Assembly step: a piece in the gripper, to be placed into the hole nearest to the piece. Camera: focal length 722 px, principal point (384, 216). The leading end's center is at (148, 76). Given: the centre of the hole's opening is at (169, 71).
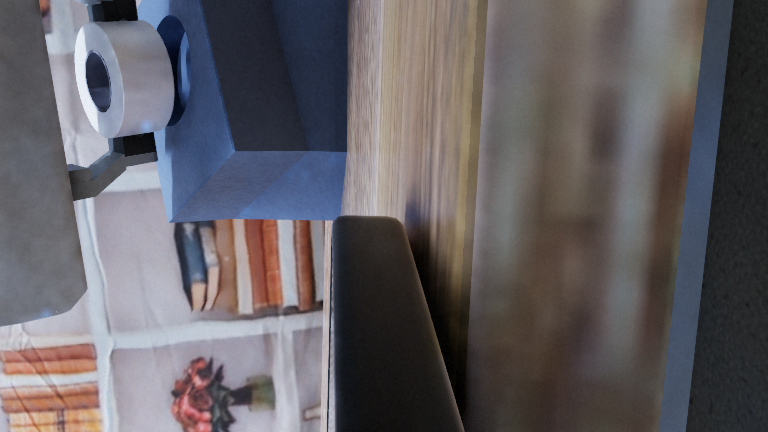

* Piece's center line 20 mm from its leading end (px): (107, 80)
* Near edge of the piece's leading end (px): (174, 77)
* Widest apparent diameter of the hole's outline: 111 px
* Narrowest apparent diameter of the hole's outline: 41 px
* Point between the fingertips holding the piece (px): (143, 76)
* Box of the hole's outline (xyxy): [149, 15, 191, 126]
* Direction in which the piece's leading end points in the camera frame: [0.73, -0.21, 0.65]
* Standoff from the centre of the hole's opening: 11 mm
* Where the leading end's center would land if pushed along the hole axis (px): (169, 77)

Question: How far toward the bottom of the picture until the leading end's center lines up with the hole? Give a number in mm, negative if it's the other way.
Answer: -3

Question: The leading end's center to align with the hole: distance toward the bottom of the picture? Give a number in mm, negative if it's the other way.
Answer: -3

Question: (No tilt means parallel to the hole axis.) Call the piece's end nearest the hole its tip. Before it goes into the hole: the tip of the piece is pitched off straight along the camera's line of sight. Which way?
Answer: Away from the lens

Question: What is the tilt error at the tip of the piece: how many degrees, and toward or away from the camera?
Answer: 6° away from the camera

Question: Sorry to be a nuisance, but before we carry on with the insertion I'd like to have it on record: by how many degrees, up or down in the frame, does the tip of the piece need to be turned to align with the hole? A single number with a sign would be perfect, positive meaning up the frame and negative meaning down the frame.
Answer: -8°

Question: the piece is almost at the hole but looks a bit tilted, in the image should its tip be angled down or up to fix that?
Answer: its tip should be angled down.
